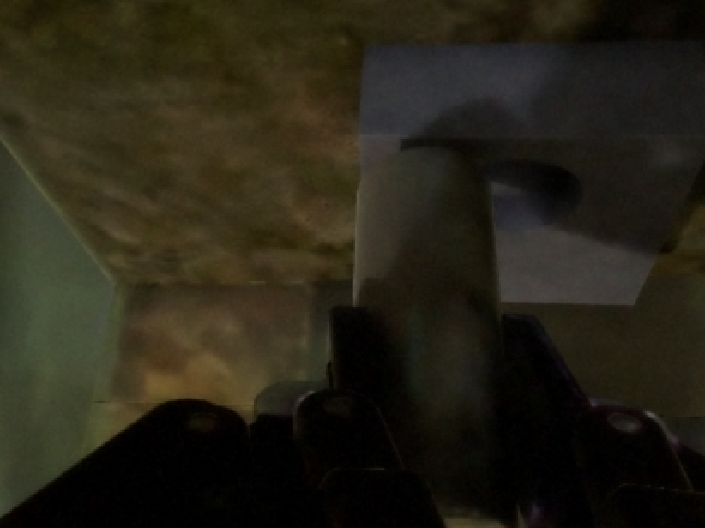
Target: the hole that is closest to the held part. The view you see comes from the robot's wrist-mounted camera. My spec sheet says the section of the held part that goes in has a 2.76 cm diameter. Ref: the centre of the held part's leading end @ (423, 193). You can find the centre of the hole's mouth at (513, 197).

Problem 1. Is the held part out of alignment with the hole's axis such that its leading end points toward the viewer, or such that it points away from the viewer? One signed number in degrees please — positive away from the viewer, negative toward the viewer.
+11
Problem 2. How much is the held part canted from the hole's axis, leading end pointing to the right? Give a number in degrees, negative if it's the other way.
-3
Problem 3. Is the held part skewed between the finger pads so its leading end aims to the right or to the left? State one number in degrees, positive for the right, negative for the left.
+2
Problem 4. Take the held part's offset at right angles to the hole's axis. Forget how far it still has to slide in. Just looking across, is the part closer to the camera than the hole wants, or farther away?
closer
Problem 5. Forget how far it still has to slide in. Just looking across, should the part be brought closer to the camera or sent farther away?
farther away
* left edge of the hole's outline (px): (445, 198)
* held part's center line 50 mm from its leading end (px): (428, 399)
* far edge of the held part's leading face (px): (426, 237)
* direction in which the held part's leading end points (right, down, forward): [0.08, -0.82, 0.57]
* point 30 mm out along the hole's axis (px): (513, 316)
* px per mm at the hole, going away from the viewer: 2.4
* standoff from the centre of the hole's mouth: 11.9 mm
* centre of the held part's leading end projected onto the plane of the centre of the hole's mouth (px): (425, 146)
